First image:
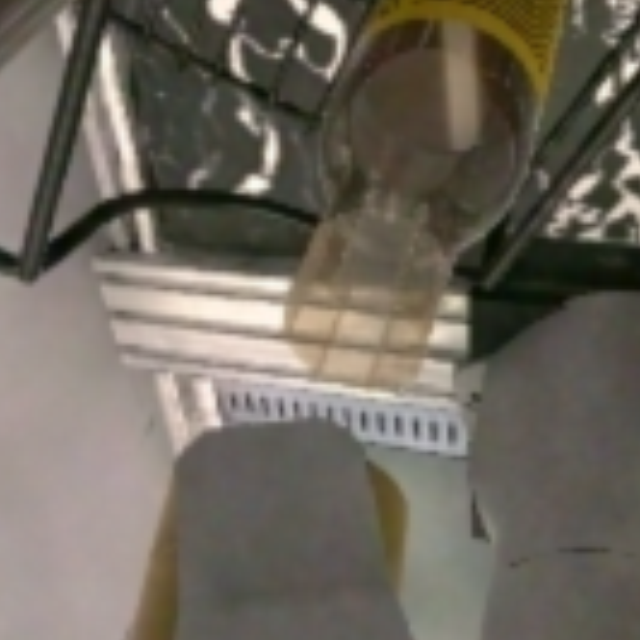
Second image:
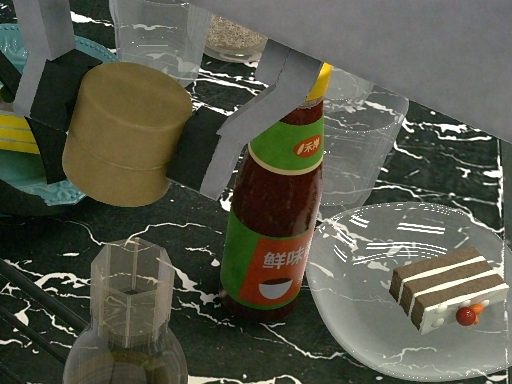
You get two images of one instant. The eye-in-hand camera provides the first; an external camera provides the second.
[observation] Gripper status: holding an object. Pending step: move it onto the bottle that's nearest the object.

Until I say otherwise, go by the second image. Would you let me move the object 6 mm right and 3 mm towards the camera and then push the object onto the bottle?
No. Tilt the object's rear end 10° left and 5° towards the camera, pivoting on its leading end. Then make that move, and slide it straight on.
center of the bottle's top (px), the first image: [352, 337]
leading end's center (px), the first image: [288, 493]
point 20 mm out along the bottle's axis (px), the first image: [316, 435]
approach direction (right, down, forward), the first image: [0.32, -0.62, 0.72]
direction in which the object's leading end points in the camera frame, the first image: [0.17, -0.74, 0.65]
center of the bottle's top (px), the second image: [133, 267]
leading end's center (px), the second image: [116, 171]
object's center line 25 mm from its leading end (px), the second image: [137, 96]
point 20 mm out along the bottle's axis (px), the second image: [136, 219]
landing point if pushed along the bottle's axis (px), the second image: [112, 259]
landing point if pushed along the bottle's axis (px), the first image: [358, 306]
